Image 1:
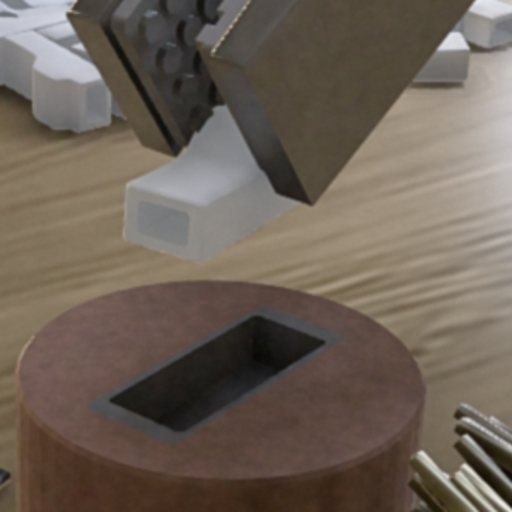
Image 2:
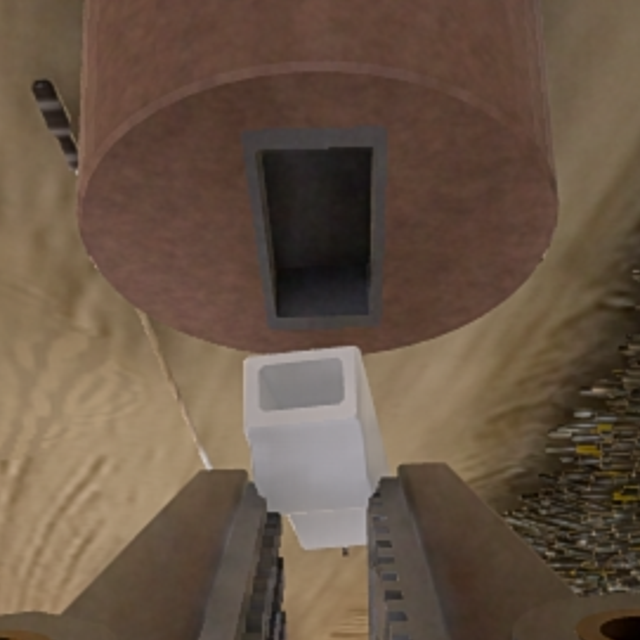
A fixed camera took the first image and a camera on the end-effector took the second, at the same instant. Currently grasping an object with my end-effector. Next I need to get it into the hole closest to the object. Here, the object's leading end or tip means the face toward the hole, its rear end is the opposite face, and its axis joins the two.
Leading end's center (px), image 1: (225, 216)
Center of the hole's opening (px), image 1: (220, 370)
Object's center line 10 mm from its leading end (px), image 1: (231, 129)
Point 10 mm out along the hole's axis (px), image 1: (223, 292)
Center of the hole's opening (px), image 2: (320, 242)
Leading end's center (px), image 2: (326, 426)
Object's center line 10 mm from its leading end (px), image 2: (329, 523)
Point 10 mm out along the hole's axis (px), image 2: (322, 333)
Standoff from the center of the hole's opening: 19 mm
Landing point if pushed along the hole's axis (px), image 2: (321, 244)
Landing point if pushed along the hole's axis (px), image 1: (218, 372)
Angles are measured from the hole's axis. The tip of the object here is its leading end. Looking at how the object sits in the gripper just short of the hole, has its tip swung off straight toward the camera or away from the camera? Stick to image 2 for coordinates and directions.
Its tip has swung 3.4° away from the camera.
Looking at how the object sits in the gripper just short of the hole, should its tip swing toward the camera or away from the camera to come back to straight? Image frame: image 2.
Its tip should swing 3.4° toward the camera.
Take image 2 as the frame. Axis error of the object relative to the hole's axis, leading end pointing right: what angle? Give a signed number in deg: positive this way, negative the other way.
0.0
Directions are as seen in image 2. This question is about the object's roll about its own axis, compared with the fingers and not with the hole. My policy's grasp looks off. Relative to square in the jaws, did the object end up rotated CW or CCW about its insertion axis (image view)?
CCW
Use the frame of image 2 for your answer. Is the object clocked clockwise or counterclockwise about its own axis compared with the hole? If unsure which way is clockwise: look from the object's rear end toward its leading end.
Counterclockwise
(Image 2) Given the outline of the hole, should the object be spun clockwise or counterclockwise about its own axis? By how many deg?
7.8 degrees clockwise
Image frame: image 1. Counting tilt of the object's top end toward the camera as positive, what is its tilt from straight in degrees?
-2.7°
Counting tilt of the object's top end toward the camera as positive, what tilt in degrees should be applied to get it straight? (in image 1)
2.7°
